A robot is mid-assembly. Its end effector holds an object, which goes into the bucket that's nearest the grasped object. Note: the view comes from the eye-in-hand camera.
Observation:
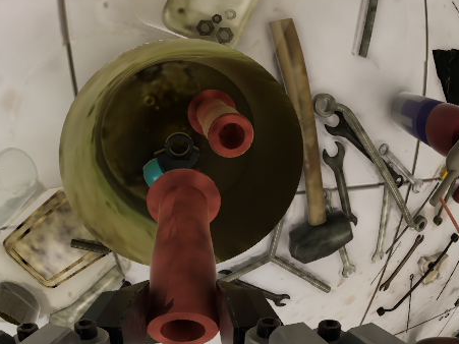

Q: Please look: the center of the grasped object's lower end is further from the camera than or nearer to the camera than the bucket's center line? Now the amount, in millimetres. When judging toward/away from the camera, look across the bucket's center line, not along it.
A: 10.7 mm further
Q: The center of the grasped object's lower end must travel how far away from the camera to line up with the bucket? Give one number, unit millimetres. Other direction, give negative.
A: -10.7
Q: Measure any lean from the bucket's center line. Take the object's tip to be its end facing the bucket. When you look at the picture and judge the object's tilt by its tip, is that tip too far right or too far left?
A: The tip is too far right.
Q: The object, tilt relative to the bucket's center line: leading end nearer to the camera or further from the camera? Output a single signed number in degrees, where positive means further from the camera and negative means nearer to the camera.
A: -6
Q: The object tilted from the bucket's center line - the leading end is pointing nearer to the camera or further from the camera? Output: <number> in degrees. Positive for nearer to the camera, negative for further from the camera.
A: +6
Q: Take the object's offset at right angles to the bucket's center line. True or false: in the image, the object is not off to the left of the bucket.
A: False
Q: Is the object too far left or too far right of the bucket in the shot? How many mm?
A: Left, 2.0 mm
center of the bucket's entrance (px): (183, 170)
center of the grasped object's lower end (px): (183, 200)
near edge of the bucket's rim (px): (168, 40)
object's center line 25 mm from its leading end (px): (183, 226)
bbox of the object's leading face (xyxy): [147, 168, 219, 227]
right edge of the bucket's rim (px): (301, 158)
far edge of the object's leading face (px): (187, 228)
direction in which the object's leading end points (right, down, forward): [-0.02, -0.60, 0.80]
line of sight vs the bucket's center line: 21°
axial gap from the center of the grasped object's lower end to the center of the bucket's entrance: 21.0 mm
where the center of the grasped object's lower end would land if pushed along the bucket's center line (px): (182, 185)
